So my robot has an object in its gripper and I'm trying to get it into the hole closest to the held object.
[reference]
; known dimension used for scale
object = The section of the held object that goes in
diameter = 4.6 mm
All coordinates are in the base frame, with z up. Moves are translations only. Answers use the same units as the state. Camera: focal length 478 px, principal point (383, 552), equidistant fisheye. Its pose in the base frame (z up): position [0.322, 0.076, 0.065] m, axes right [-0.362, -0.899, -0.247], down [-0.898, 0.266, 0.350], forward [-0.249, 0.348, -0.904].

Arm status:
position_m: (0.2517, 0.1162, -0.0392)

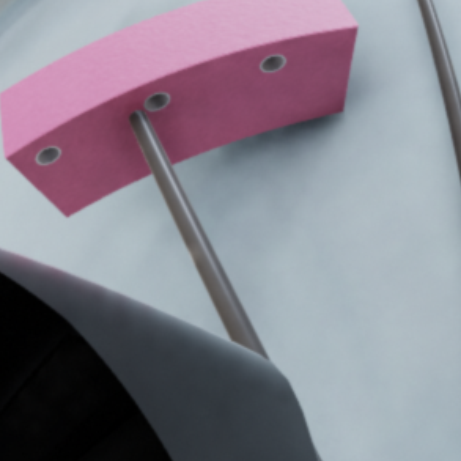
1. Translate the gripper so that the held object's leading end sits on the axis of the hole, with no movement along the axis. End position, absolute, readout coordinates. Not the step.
(0.2517, 0.1109, -0.0412)
